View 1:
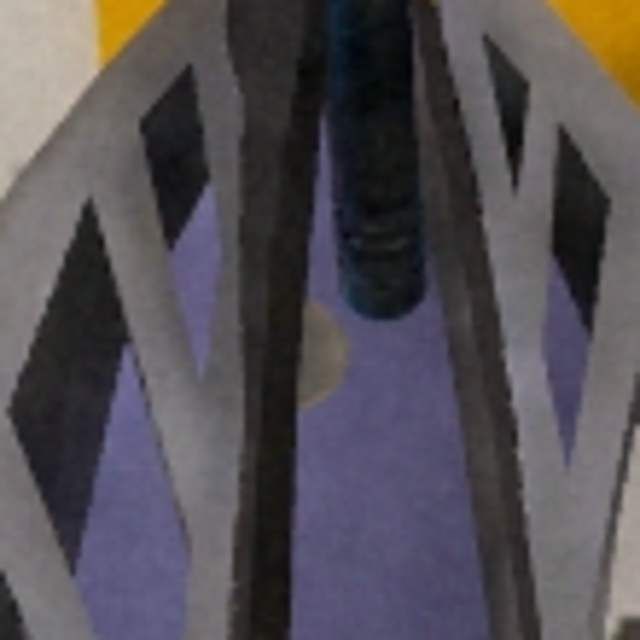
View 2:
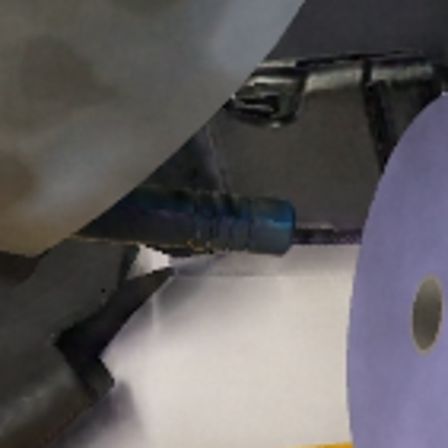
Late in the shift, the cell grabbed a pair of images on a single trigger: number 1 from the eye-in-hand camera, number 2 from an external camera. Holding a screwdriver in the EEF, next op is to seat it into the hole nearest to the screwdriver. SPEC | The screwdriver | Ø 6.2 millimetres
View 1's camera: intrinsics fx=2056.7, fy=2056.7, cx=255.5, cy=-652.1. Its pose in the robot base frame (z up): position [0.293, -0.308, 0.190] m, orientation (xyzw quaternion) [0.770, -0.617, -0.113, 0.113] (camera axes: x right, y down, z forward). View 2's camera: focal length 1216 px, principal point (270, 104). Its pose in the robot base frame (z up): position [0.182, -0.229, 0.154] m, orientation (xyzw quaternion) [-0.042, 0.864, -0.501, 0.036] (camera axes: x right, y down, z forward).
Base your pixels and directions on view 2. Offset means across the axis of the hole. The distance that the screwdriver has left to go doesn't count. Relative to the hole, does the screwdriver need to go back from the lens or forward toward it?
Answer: Forward toward the lens, 3.6 mm.

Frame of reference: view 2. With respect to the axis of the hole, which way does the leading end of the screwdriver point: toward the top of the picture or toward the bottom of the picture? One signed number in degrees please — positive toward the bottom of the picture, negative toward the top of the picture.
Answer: -3

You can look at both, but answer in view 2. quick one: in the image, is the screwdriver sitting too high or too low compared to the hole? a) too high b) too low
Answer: a
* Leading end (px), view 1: (382, 283)
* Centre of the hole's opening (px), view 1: (289, 353)
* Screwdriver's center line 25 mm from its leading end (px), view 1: (370, 37)
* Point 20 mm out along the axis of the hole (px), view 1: (277, 193)
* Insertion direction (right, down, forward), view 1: [0.05, 0.82, 0.57]
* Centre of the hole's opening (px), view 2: (426, 314)
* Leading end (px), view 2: (288, 228)
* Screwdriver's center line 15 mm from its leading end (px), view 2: (150, 214)
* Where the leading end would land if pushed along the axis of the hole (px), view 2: (421, 247)
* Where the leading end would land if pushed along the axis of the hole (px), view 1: (385, 403)

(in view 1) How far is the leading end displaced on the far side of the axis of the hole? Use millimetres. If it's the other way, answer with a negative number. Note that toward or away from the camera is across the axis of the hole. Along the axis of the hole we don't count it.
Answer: -4.0

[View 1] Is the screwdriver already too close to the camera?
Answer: Yes

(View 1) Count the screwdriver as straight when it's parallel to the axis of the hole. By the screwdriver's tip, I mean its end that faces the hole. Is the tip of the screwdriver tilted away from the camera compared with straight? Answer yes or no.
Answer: no

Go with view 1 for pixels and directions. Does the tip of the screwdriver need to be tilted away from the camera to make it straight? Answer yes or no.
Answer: yes
